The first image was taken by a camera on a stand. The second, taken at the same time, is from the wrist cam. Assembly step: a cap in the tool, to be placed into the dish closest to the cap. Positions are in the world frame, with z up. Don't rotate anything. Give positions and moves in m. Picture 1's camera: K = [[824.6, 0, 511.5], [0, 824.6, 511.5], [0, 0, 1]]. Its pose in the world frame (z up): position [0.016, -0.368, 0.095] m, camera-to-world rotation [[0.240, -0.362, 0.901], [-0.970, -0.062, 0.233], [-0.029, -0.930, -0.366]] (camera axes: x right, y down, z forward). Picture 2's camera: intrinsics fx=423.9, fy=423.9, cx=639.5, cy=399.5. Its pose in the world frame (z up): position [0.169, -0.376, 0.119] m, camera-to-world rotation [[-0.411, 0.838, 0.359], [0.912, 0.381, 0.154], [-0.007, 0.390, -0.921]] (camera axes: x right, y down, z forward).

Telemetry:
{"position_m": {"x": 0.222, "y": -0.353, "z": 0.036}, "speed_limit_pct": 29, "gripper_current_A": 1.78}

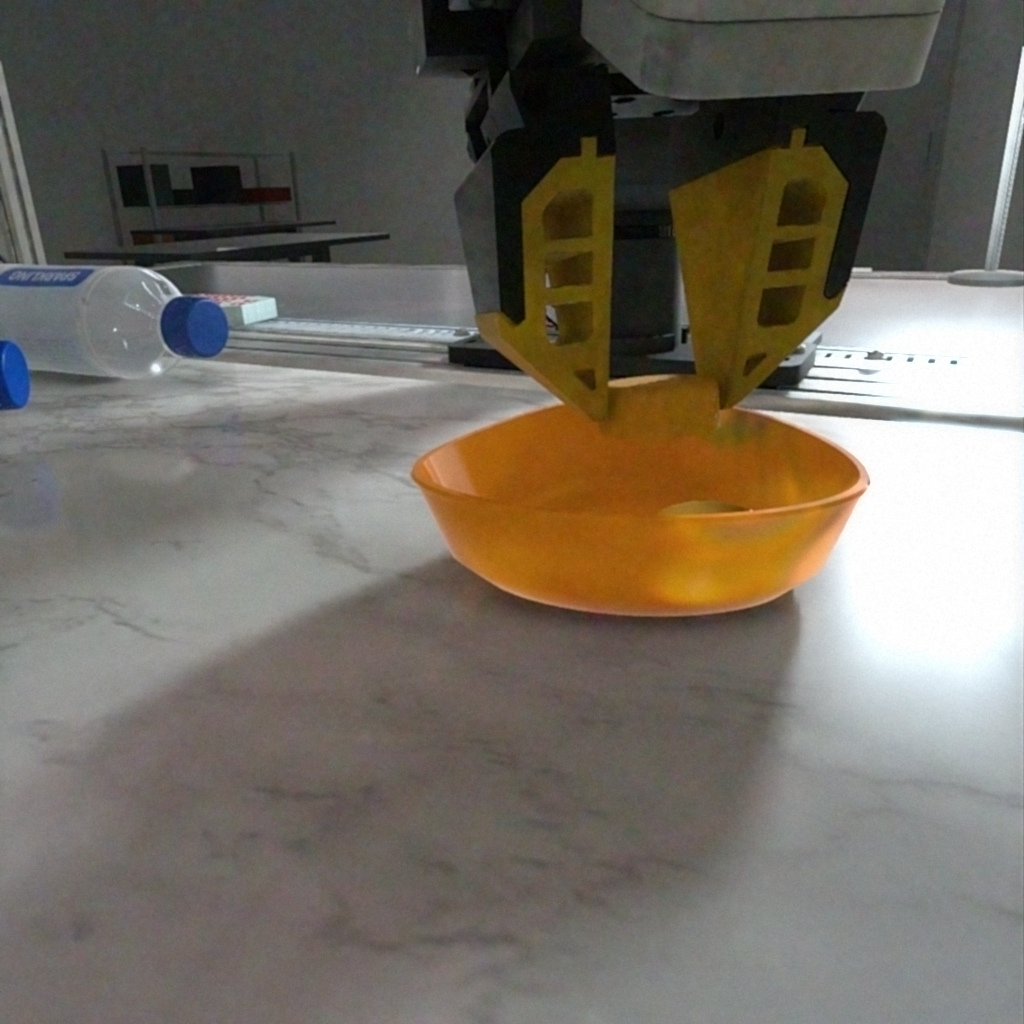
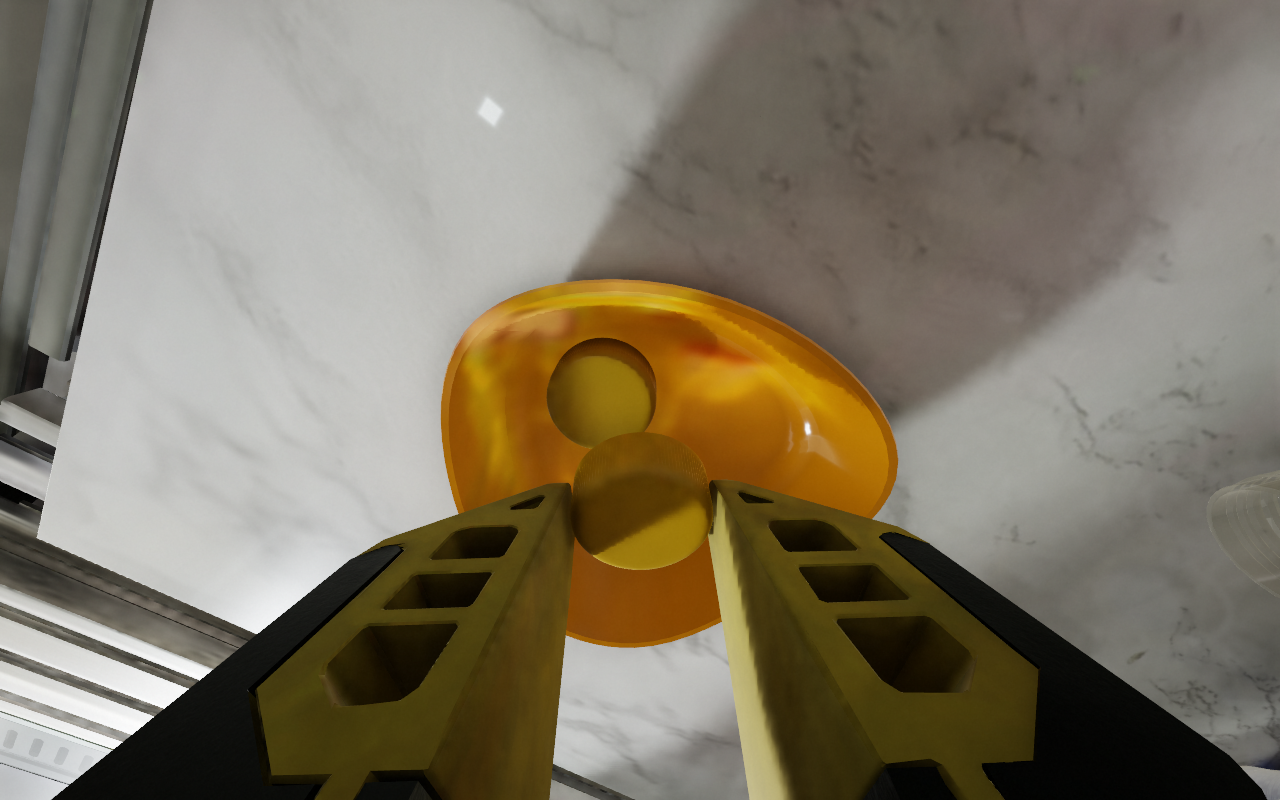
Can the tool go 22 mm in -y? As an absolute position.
{"x": 0.222, "y": -0.375, "z": 0.036}
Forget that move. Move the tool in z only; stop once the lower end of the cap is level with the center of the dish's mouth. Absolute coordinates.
{"x": 0.222, "y": -0.353, "z": 0.029}
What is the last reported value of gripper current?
1.78 A
